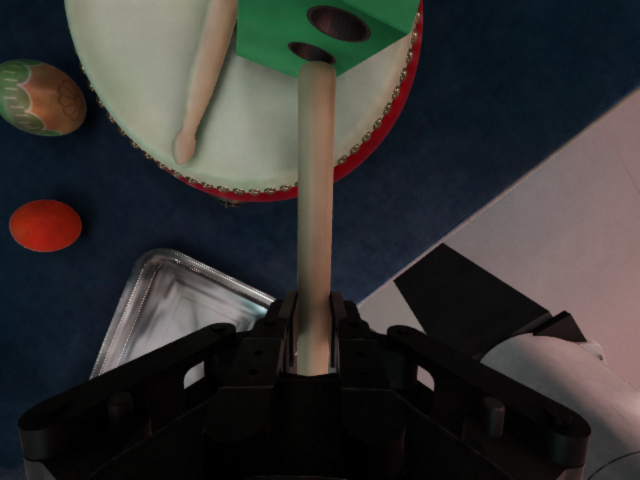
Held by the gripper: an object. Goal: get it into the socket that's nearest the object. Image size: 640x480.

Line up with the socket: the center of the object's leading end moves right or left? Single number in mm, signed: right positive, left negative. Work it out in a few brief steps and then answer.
Leading end at (317, 65), socket at (312, 54)
Gap along the axis ≈ 4.4 mm
Pushed straight in, it lands at (320, 54)
Its miss has a component of 7.7 px right
Scale that way ≈ 2.34 px/mm
Offset = 7.7 / 2.34 = 3.3 mm
Answer: -3.3
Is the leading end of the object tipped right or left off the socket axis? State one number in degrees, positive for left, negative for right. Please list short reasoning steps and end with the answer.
Leading end at (317, 65)
50 mm back along its center line: (315, 182)
If it were straight, that would be at (288, 178)
The difference has a component of 26.9 px right
At about 2.13 px/mm, that's 26.9 / 2.13 = 12.6 mm
Its rear end leans asin(12.6 / 50) = 15° that way, so its leading end points left
Answer: 15
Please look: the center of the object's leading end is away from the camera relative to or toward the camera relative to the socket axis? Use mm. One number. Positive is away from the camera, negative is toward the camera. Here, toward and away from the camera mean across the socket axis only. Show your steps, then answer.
Leading end at (317, 65), socket at (312, 54)
Gap along the axis ≈ 4.4 mm
Pushed straight in, it lands at (320, 54)
Its miss has a component of 2.8 px toward the camera
Scale that way ≈ 0.77 px/mm
Offset = 2.8 / 0.77 = 3.6 mm
Answer: -3.6
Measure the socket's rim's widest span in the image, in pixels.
45
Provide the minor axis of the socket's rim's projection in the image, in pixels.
14
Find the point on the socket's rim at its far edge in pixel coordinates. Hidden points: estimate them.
(310, 60)
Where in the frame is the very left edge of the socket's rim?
(290, 46)
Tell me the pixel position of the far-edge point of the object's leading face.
(315, 70)
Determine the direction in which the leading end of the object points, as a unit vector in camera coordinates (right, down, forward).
[0.02, -0.98, -0.21]
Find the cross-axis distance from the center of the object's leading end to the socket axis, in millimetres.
5.0
